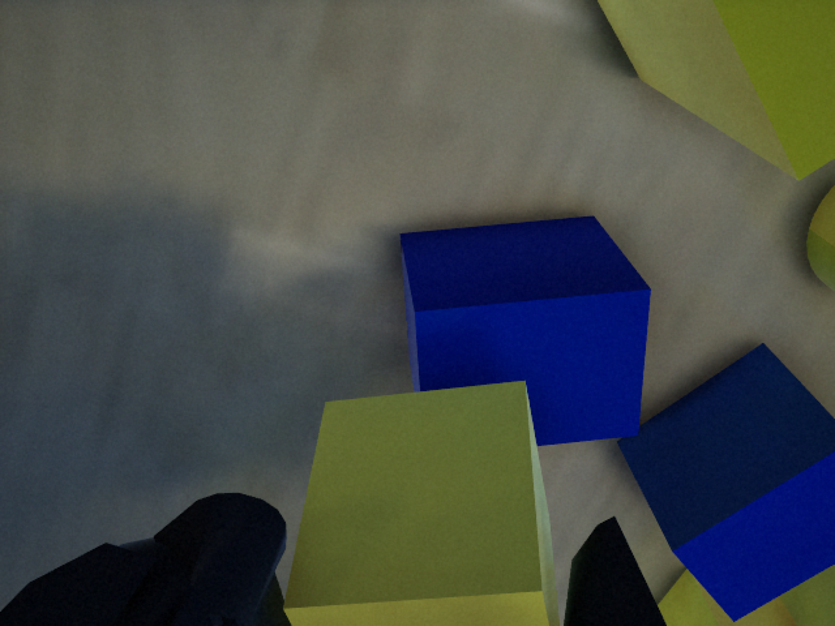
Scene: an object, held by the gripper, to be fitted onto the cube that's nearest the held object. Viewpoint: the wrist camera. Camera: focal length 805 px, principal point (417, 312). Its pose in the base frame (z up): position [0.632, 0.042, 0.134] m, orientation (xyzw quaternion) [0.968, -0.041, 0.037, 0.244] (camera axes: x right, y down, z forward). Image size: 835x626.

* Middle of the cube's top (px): (533, 377)
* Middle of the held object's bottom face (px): (443, 462)
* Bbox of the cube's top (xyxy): [413, 288, 651, 458]
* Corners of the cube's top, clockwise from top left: (413, 311), (651, 288), (639, 436), (424, 458)
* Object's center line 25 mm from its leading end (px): (434, 619)
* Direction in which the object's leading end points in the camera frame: [0.06, -0.61, 0.79]
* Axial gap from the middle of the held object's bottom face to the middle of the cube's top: 12.0 mm
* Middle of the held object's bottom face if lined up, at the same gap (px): (551, 422)
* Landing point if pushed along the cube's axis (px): (434, 414)
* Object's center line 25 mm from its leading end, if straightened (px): (468, 597)
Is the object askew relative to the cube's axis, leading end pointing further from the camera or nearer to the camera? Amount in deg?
Nearer, 7°
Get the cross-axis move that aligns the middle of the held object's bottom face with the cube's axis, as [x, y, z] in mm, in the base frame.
[15.8, 5.0, 0.0]
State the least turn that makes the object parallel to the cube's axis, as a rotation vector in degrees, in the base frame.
[-9, 9, 0]
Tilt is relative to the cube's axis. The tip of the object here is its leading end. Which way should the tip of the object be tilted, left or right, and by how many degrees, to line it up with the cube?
Left, 11 degrees
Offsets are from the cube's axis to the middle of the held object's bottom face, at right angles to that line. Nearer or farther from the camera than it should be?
farther
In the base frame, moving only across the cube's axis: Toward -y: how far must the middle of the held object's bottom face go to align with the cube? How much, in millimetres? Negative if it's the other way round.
-5.0
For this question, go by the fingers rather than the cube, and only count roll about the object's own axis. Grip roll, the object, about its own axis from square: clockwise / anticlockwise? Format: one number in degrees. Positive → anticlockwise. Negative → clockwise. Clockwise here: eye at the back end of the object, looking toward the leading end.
+6
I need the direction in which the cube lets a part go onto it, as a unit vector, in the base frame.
[0.00, 0.00, -1.00]
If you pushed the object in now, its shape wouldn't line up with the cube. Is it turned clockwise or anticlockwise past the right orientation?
It's turned anticlockwise past it.
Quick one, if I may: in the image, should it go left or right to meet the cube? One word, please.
right
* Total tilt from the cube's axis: 13°
